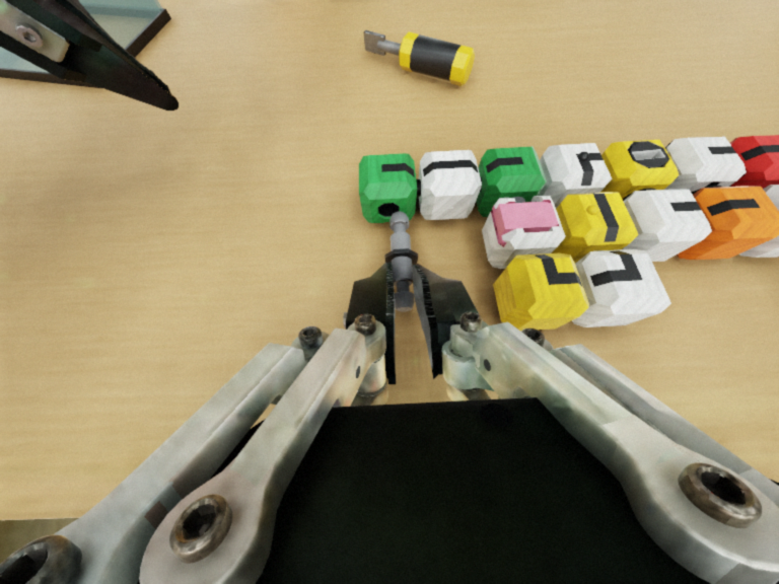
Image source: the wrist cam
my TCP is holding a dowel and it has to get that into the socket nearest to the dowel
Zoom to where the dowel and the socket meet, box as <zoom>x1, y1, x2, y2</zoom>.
<zoom>330, 190, 440, 300</zoom>
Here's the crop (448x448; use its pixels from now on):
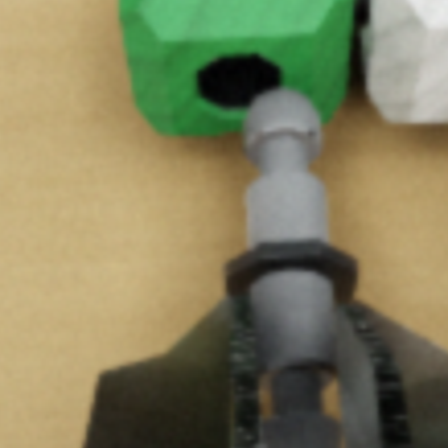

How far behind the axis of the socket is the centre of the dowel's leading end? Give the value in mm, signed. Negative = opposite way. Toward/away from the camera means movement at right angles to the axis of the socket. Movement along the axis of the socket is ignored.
+2.8

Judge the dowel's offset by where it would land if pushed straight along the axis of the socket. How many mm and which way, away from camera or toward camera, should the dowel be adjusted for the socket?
2.8 mm toward the camera.

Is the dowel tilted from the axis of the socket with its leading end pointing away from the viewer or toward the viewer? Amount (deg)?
Away, 1°

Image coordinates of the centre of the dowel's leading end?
[280, 105]

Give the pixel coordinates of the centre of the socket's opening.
[239, 86]

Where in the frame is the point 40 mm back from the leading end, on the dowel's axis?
[296, 388]

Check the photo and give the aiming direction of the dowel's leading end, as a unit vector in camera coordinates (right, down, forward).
[-0.03, -0.93, 0.38]

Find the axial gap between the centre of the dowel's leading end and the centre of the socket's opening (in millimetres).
1.3 mm

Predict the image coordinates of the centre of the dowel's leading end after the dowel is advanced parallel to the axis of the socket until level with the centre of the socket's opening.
[280, 97]
